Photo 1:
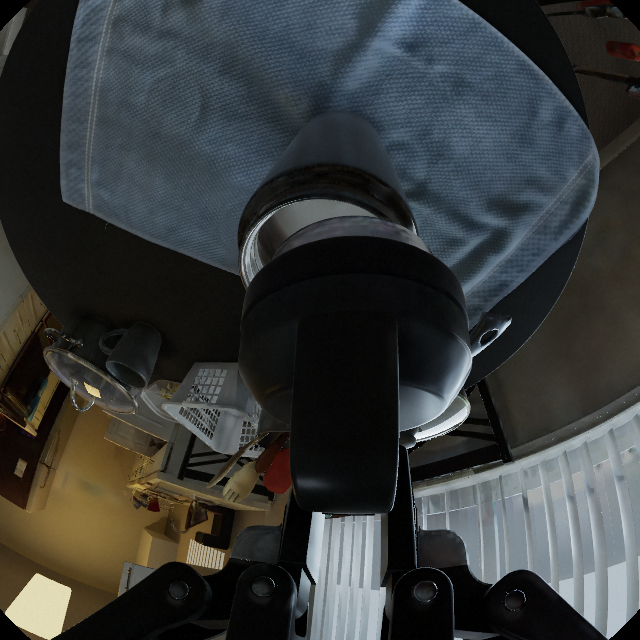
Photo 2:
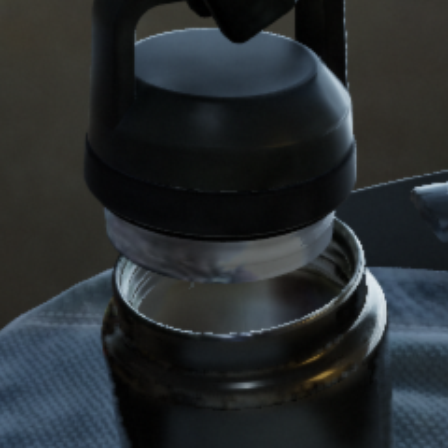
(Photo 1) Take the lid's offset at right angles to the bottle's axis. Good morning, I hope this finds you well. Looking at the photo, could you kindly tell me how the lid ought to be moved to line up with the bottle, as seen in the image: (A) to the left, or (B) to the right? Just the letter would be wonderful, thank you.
A
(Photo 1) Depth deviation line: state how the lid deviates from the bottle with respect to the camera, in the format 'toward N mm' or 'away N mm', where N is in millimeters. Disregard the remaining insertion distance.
toward 1.3 mm
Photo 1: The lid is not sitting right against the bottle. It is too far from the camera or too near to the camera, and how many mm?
Too near to the camera, by 1.3 mm.
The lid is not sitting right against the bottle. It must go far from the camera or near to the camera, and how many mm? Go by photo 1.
Far from the camera, by 1.3 mm.
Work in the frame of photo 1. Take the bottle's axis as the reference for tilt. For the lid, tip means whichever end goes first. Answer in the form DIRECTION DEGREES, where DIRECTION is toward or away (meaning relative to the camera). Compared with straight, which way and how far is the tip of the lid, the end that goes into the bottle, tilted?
toward 7
